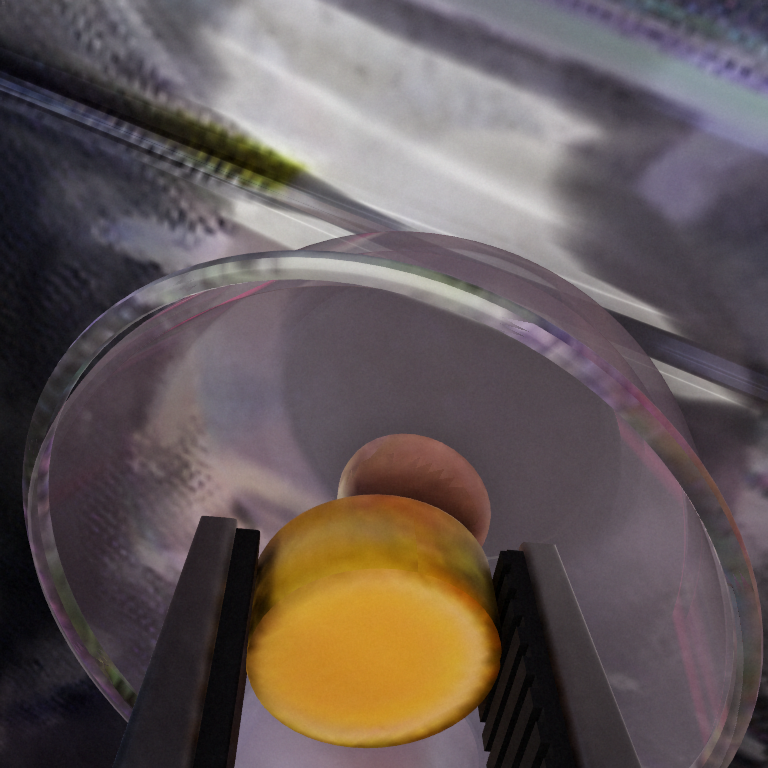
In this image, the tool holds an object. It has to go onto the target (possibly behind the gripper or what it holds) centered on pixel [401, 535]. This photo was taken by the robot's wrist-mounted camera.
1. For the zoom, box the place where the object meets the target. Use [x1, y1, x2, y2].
[230, 398, 600, 768]
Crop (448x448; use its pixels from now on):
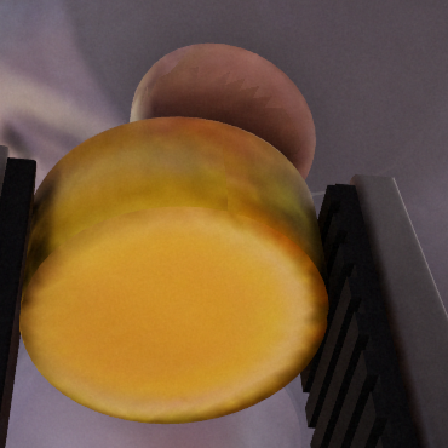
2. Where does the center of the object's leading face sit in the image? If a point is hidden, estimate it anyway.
[171, 225]
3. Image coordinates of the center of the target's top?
[207, 166]
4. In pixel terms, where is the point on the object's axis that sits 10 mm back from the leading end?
[171, 291]
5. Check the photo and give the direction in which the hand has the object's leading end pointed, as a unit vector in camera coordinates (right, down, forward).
[-0.02, -0.48, 0.88]
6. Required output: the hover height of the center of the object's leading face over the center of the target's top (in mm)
11.9 mm
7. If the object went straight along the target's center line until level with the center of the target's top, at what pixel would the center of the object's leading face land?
[201, 162]
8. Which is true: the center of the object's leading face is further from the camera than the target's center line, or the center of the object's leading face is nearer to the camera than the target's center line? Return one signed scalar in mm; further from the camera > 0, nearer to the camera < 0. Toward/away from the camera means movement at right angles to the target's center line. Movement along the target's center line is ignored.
-0.2
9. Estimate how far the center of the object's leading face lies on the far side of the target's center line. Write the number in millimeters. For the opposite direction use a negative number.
-0.2
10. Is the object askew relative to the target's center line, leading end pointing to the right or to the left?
Left
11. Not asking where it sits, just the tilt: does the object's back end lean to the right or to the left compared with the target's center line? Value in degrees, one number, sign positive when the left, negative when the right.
-18
